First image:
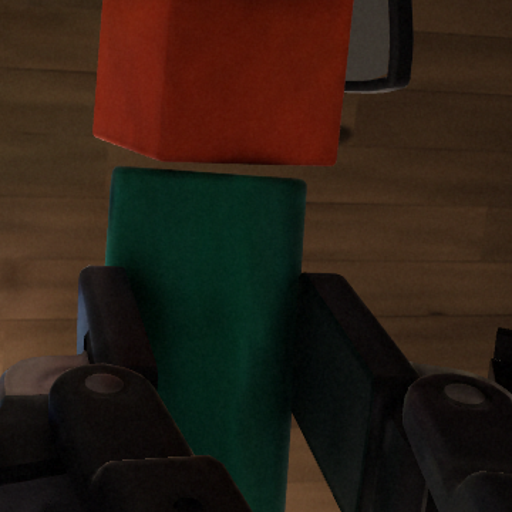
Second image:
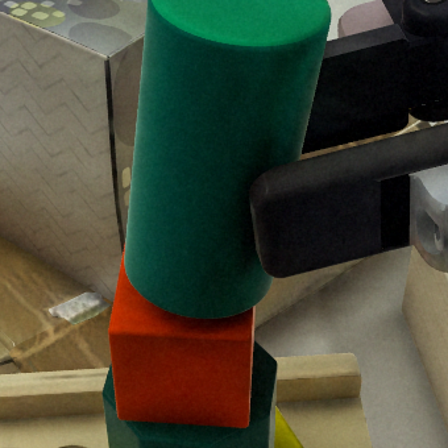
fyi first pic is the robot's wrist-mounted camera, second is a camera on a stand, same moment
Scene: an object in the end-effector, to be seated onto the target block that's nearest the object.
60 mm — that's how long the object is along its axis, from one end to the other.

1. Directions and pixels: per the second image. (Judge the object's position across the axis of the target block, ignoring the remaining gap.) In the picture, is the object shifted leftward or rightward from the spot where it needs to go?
It's shifted rightward.

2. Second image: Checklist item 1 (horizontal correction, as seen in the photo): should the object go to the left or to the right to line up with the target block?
Left

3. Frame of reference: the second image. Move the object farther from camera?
No

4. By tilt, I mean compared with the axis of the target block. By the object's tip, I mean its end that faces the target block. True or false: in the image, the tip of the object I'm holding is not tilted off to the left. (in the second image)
False

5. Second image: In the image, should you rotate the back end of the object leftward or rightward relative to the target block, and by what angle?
Leftward, 7.0°

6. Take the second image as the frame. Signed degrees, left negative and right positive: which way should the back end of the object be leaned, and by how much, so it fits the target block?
-7.0°
